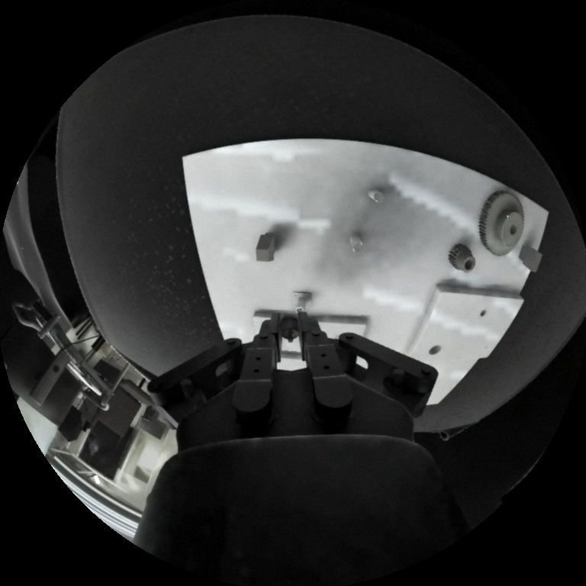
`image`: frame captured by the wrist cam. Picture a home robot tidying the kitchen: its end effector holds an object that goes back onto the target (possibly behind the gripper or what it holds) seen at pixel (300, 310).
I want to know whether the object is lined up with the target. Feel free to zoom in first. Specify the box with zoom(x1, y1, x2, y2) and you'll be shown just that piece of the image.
zoom(240, 270, 340, 370)
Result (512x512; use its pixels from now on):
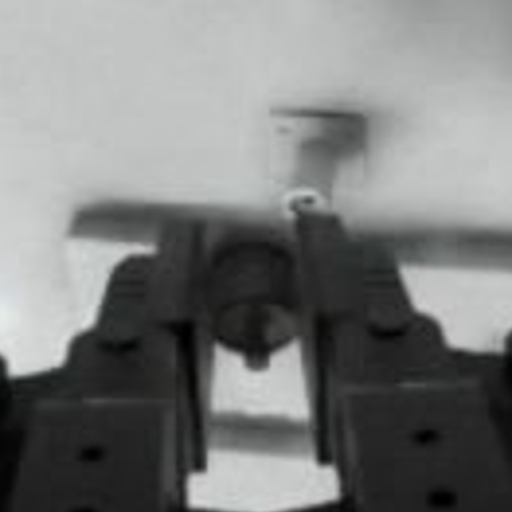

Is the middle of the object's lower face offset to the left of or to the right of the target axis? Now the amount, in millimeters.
left, 7.1 mm

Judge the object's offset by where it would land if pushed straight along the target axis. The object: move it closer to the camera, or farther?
Farther

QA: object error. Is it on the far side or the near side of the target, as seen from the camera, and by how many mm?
Near side, 4.3 mm

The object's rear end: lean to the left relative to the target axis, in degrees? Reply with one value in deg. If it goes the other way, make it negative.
-10
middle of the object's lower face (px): (252, 259)
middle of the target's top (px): (306, 207)
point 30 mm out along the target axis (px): (284, 331)
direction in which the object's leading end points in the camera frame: [-0.04, -0.58, 0.81]
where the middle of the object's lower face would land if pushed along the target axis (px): (270, 180)
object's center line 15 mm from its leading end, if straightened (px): (237, 327)
